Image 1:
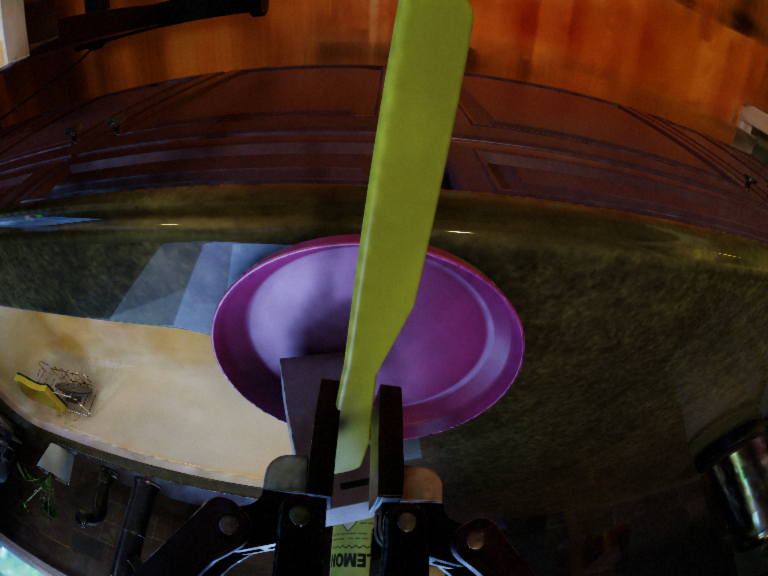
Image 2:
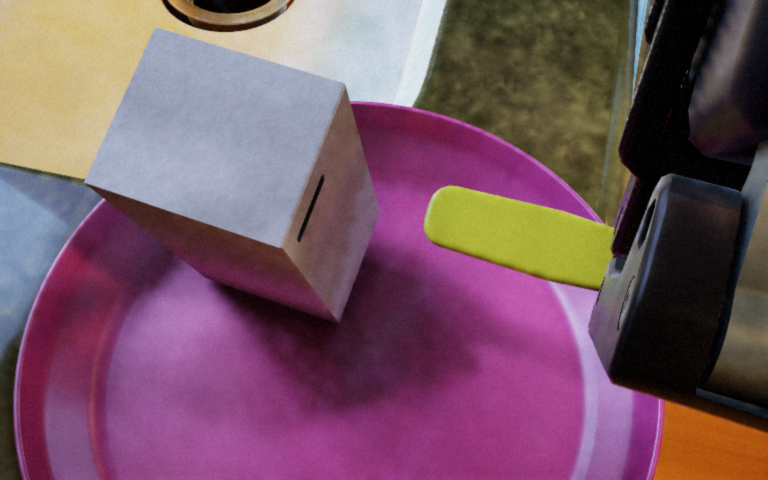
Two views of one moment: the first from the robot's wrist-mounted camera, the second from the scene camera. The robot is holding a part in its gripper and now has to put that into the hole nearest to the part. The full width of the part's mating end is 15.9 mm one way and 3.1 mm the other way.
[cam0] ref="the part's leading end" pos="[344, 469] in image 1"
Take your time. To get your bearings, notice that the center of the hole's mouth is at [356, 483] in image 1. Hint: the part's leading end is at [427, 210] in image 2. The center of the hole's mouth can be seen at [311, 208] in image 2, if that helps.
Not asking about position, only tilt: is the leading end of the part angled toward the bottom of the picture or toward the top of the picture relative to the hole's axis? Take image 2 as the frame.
down

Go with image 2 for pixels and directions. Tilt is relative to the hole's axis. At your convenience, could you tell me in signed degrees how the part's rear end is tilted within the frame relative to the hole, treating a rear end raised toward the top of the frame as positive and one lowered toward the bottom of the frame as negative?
+2°

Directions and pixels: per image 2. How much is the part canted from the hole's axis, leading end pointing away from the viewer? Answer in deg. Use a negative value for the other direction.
0

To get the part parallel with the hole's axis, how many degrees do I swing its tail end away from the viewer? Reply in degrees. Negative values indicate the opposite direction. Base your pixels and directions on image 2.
0

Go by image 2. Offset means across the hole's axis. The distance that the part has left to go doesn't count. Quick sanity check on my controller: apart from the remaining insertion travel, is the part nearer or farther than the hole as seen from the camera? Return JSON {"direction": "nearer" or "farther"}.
{"direction": "farther"}

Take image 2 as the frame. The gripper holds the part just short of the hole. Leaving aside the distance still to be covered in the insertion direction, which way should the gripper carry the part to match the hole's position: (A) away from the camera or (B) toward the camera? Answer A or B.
B

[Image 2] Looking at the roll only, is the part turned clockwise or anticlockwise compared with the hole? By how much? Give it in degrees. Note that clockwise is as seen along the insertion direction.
2° anticlockwise
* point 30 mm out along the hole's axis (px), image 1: [363, 463]
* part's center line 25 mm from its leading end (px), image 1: [348, 449]
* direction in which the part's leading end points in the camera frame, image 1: [-0.15, 0.73, 0.67]
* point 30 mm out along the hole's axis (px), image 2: [436, 248]
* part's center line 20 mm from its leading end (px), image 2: [513, 234]
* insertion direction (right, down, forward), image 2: [-0.94, -0.31, 0.16]
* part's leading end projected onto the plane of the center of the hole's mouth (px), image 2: [323, 177]
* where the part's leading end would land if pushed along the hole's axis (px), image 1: [340, 485]
